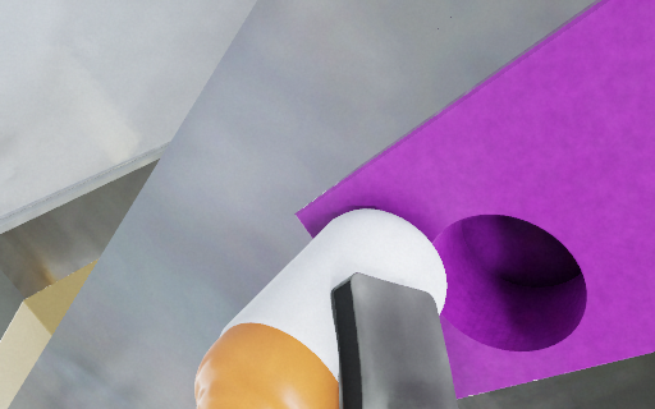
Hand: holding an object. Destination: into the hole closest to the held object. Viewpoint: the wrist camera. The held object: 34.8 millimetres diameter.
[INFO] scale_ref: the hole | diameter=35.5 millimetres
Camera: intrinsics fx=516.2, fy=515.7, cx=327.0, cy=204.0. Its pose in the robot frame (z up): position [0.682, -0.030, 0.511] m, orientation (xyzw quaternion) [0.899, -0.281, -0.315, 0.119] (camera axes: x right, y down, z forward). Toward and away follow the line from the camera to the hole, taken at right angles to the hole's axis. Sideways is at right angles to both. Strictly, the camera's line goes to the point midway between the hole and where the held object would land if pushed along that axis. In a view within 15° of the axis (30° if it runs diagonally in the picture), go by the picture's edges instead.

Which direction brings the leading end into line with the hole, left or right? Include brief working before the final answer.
Leading end at (382, 268), hole at (499, 285)
Gap along the axis ≈ 1.7 mm
Pushed straight in, it lands at (385, 264)
Its miss has a component of 106.1 px left
Scale that way ≈ 4.29 px/mm
Offset = 106.1 / 4.29 = 24.7 mm
=> Right

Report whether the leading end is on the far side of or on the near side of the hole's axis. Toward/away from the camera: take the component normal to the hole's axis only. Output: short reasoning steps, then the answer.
Leading end at (382, 268), hole at (499, 285)
Gap along the axis ≈ 1.7 mm
Pushed straight in, it lands at (385, 264)
Its miss has a component of 45.4 px to the far side
Scale that way ≈ 3.33 px/mm
Offset = 45.4 / 3.33 = 13.6 mm
=> Far side

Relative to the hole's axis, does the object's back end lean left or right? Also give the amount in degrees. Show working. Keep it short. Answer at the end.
Leading end at (382, 268)
50 mm back along its center line: (266, 405)
If it were straight, that would be at (265, 405)
The difference has a component of 1.7 px right
At about 5.68 px/mm, that's 1.7 / 5.68 = 0.3 mm
Its back end leans asin(0.3 / 50) = 0° that way
=> 0 degrees

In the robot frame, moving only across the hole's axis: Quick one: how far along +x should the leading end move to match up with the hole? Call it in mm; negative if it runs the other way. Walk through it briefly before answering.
Move right ≈ 24.7 mm, along [0.44, -0.90, 0.00]
Move to the far side ≈ -13.6 mm, along [-0.90, -0.44, 0.00]
x: 24.7 × 0.44 + -13.6 × -0.9 = 23.1 mm
=> 23.1

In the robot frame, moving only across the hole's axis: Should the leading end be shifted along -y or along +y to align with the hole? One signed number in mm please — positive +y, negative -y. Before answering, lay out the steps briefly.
Move right ≈ 24.7 mm, along [0.44, -0.90, 0.00]
Move to the far side ≈ -13.6 mm, along [-0.90, -0.44, 0.00]
y: 24.7 × -0.9 + -13.6 × -0.44 = -16.2 mm
=> -16.2

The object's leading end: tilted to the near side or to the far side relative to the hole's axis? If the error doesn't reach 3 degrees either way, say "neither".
neither

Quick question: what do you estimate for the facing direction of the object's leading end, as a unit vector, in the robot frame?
[-0.01, 0.00, -1.00]

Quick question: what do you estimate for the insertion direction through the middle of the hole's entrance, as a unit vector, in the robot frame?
[0.00, 0.00, -1.00]

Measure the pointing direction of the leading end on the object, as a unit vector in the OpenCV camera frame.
[0.49, -0.39, 0.78]

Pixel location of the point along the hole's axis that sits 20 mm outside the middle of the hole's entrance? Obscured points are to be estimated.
(475, 337)

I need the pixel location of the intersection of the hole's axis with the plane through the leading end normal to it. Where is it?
(497, 289)
